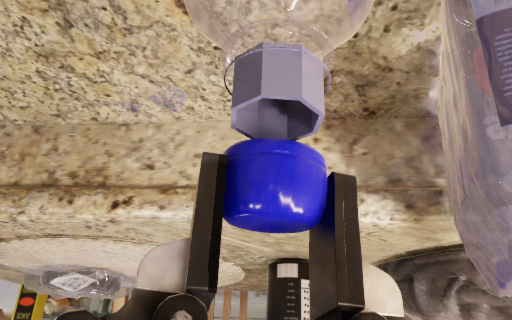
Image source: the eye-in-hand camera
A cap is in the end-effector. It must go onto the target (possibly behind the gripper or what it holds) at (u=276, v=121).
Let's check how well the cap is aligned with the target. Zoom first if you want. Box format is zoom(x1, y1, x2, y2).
zoom(180, 60, 370, 250)
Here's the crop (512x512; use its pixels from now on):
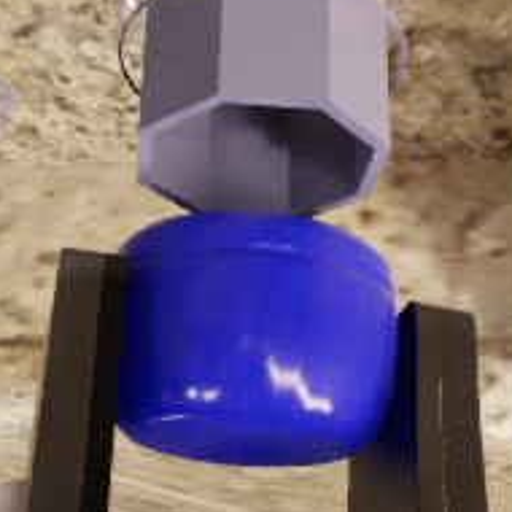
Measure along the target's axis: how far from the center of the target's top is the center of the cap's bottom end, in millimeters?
4.0 mm
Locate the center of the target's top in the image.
(258, 166)
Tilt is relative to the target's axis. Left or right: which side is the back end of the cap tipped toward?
Left
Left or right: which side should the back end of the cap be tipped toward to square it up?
Right
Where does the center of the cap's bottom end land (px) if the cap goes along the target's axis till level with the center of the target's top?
(253, 232)
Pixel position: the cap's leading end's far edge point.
(252, 309)
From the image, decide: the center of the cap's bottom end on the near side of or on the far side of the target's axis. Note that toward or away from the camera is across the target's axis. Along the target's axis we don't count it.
far side
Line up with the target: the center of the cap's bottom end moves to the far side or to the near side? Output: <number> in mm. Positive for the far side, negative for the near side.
-14.9
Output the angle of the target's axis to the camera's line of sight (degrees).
60°
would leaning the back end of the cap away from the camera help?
no
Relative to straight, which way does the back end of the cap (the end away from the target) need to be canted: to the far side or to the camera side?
Camera side
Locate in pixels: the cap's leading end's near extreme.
(253, 206)
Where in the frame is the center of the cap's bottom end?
(253, 264)
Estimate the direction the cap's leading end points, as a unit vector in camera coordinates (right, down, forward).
[0.08, -0.93, 0.36]
